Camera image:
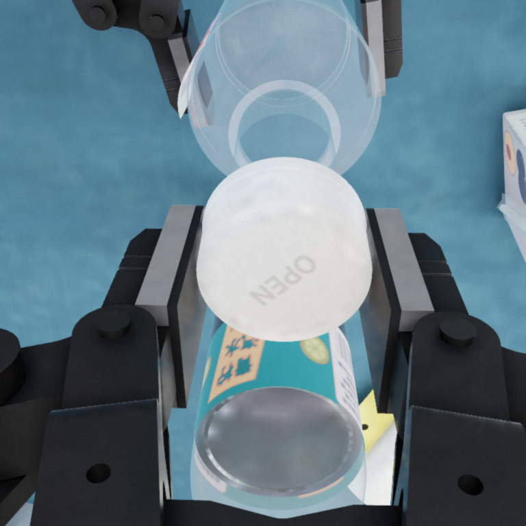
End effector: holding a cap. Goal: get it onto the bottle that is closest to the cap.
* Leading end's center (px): (283, 229)
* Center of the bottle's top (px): (283, 137)
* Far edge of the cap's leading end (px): (284, 292)
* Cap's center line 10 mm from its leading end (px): (283, 258)
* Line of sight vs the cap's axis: 34 degrees
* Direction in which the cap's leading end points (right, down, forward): [0.03, -0.60, 0.80]
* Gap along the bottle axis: 48.4 mm
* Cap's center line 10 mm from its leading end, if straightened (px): (284, 253)
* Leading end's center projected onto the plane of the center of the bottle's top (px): (283, 147)
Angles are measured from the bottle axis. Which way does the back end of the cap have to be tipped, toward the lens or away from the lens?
Toward the lens
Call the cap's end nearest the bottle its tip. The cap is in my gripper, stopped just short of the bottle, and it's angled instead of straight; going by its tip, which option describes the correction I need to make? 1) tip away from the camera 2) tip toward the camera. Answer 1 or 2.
1
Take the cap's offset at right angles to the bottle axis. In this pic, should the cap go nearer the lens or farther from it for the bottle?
Nearer
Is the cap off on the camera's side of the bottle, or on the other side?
the other side
